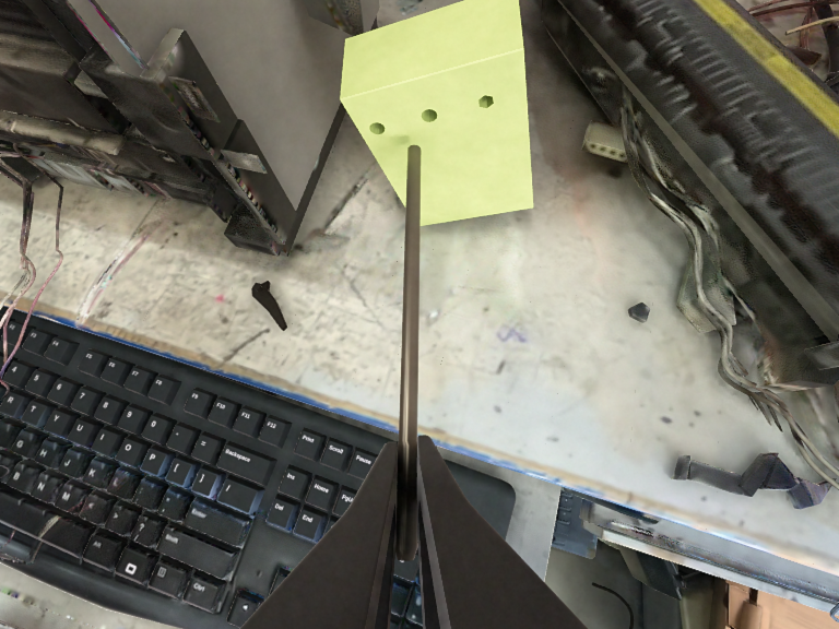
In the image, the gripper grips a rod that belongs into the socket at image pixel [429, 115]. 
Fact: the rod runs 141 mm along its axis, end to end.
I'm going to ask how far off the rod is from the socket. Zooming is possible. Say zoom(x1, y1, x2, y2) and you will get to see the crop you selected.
zoom(350, 100, 510, 260)
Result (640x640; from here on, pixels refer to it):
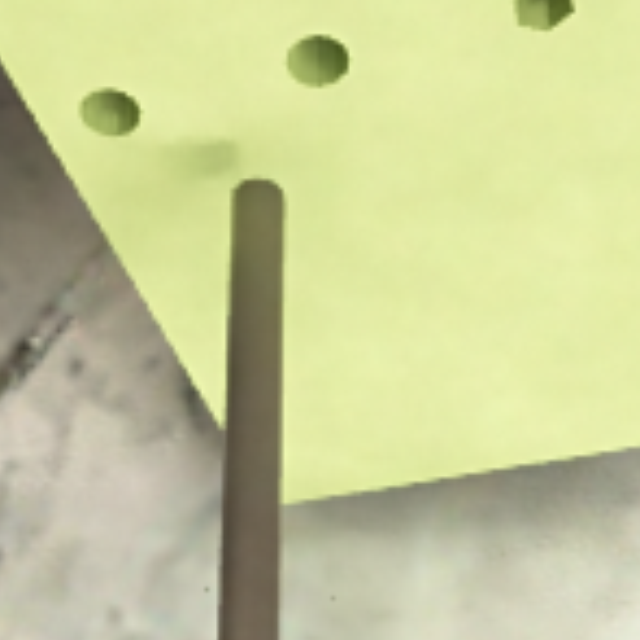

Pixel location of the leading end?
(258, 199)

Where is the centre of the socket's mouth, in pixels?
(317, 61)

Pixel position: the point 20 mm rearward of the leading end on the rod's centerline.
(254, 359)

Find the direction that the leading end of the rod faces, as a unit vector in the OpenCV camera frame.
[0.01, -0.92, 0.38]

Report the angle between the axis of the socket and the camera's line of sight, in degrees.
44.6

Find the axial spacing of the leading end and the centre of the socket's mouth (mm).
7.7

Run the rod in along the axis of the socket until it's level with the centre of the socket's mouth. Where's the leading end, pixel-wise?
(258, 137)

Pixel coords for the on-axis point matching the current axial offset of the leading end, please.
(318, 126)

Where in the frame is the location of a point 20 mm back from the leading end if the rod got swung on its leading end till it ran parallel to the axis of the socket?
(256, 369)

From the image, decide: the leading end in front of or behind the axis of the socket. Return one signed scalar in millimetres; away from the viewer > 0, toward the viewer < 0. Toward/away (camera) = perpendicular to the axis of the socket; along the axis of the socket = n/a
9.6

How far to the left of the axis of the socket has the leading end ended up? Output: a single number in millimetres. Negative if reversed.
5.8

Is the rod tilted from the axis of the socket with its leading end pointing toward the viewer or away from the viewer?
away
